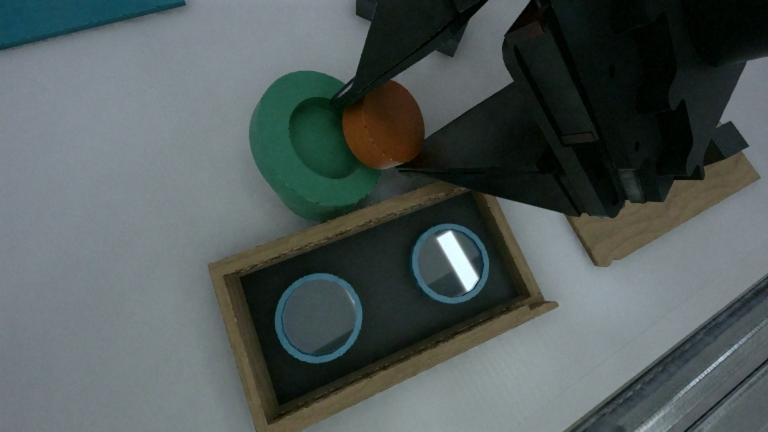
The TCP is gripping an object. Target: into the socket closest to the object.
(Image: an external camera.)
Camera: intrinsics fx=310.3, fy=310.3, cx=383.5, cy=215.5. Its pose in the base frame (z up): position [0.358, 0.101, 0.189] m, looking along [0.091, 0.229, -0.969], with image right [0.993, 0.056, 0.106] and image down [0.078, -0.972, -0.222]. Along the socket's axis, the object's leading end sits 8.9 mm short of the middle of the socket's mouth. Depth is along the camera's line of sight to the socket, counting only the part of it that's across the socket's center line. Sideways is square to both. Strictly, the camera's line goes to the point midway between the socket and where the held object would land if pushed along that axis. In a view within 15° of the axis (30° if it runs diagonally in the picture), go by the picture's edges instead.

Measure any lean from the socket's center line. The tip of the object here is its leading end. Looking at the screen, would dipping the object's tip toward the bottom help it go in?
Yes
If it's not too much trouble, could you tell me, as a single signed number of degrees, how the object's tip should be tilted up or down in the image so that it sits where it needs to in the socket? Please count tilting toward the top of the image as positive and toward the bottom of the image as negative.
-4°
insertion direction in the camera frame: [-0.61, 0.15, 0.78]
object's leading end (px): (375, 131)
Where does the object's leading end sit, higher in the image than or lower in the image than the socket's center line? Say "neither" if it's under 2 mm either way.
lower
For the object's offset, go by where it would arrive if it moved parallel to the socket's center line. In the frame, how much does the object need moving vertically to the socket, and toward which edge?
8.8 mm, toward the top edge
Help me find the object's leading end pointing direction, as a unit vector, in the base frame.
[-0.56, 0.05, -0.83]
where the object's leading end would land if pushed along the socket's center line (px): (364, 137)
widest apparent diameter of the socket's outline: 88 px
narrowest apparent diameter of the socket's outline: 69 px
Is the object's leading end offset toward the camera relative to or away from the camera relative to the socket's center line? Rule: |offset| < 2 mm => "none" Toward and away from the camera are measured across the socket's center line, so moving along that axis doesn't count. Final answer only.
away
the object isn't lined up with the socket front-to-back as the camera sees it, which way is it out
back, away from the camera
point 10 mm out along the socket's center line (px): (340, 129)
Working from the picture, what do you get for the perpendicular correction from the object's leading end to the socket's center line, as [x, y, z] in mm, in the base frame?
[-15.5, -6.4, 9.4]
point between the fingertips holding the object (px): (387, 117)
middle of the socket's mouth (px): (329, 137)
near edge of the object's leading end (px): (349, 149)
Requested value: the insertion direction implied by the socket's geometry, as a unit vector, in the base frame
[-0.52, 0.00, -0.85]
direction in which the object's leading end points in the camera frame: [-0.64, 0.09, 0.76]
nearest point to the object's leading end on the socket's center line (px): (339, 130)
